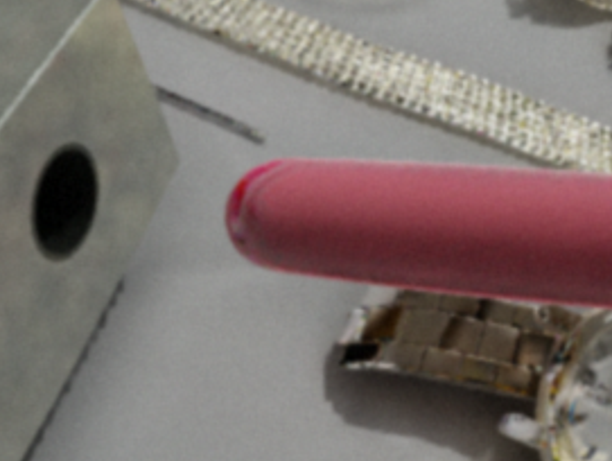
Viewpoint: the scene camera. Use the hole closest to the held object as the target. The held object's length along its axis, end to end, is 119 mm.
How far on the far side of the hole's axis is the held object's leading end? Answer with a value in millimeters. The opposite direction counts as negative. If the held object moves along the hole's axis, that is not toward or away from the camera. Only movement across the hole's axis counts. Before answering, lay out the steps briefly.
Leading end at (229, 210), hole at (67, 201)
Gap along the axis ≈ 21.0 mm
Pushed straight in, it lands at (78, 195)
Its miss has a component of 10.1 px to the far side
Scale that way ≈ 4.44 px/mm
Offset = 10.1 / 4.44 = 2.3 mm
Answer: 2.3
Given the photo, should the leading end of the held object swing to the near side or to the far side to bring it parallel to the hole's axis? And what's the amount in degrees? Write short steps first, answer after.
If it were straight, the held object would be seen about 69° from end-on
It's seen about 67° from end-on
Its tail end leans 69 - 67 = 2° to the near side, so its leading end points to the far side
Answer: Near side, 2°
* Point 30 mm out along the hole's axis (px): (298, 225)
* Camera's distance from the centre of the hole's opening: 8.6 cm
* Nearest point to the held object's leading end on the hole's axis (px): (221, 217)
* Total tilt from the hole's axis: 2°
